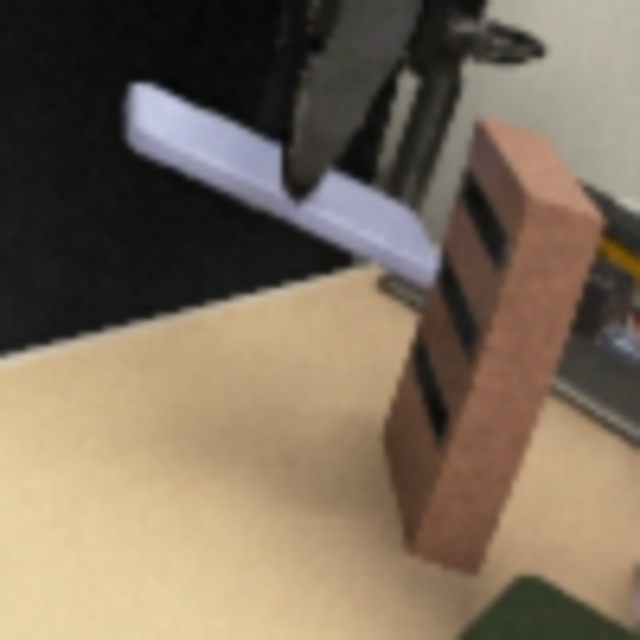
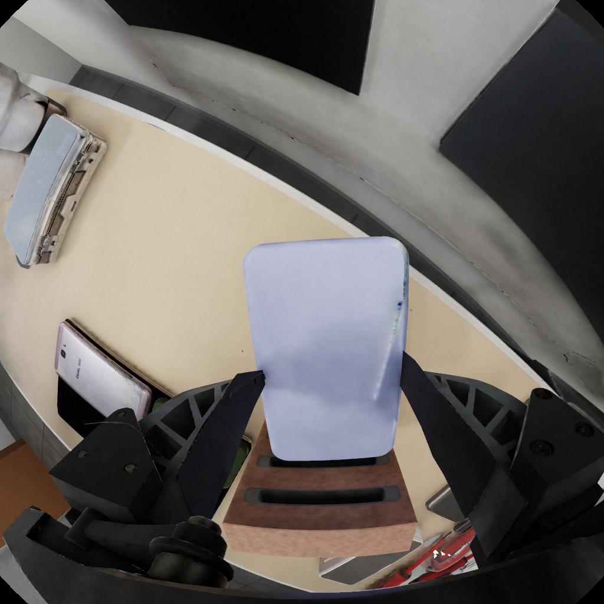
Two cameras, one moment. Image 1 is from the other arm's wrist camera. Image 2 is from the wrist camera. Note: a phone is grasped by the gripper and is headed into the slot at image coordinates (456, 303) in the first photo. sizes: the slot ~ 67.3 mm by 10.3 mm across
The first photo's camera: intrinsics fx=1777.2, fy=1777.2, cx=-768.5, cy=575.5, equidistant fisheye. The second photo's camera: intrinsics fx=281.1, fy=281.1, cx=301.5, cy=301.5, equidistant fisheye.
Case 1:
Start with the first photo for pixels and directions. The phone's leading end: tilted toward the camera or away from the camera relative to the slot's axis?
away

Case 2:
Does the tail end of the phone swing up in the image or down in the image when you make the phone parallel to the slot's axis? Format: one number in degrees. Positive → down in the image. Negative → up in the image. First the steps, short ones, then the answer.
Leading end at [425, 251]
50 mm back along its center line: [298, 188]
If it were straight, that would be at [290, 211]
The difference has a component of 24.2 px up in the image
At about 2.96 px/mm, that's 24.2 / 2.96 = 8.2 mm
Its tail end leans asin(8.2 / 50) = 9° that way, so its leading end points down in the image
Answer: 9
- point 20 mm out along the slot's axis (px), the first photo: [403, 287]
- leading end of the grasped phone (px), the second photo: [332, 456]
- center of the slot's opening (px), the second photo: [322, 462]
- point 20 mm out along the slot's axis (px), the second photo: [322, 436]
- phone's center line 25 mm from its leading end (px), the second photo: [332, 423]
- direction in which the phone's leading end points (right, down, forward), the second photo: [0.07, 0.96, 0.28]
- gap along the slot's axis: 14.9 mm
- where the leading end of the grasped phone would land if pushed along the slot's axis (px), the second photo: [333, 475]
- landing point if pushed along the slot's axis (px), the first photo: [464, 262]

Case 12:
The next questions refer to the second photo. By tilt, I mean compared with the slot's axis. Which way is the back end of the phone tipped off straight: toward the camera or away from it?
The back end is tipped toward the camera.
